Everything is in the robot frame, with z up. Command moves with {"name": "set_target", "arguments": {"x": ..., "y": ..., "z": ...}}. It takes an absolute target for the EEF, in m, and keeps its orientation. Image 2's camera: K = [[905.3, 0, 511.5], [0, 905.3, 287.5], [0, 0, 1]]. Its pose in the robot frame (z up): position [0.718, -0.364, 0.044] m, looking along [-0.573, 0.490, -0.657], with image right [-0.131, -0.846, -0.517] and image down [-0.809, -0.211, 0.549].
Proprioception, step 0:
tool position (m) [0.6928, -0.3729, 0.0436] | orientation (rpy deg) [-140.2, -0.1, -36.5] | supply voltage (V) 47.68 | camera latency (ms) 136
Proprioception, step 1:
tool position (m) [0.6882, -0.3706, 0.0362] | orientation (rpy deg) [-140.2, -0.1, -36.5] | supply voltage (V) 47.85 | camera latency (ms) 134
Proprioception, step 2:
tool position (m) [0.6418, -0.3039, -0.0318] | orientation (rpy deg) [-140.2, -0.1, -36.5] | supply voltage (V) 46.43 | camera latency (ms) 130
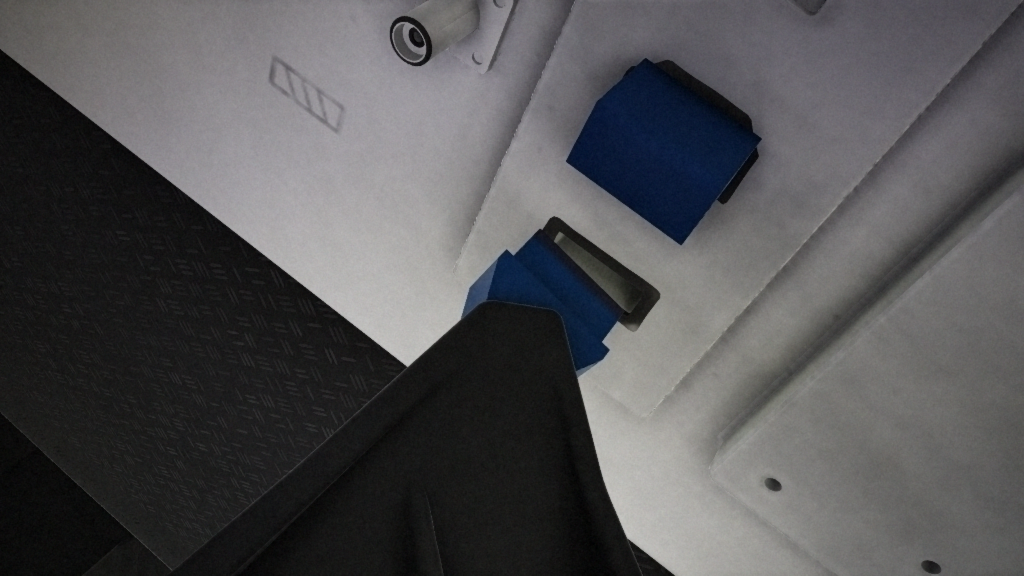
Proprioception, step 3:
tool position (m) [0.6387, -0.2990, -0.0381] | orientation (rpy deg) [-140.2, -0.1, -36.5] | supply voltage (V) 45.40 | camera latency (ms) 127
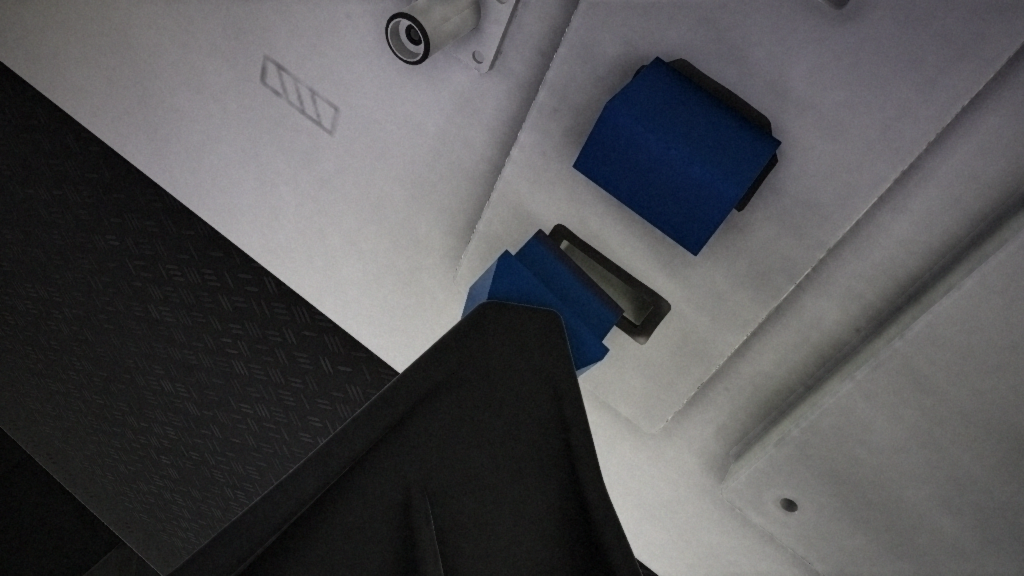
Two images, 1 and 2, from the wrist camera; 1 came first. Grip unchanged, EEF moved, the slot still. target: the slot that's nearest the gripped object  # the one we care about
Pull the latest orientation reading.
[-140.2, -0.1, -36.5]
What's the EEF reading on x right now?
0.6387 m
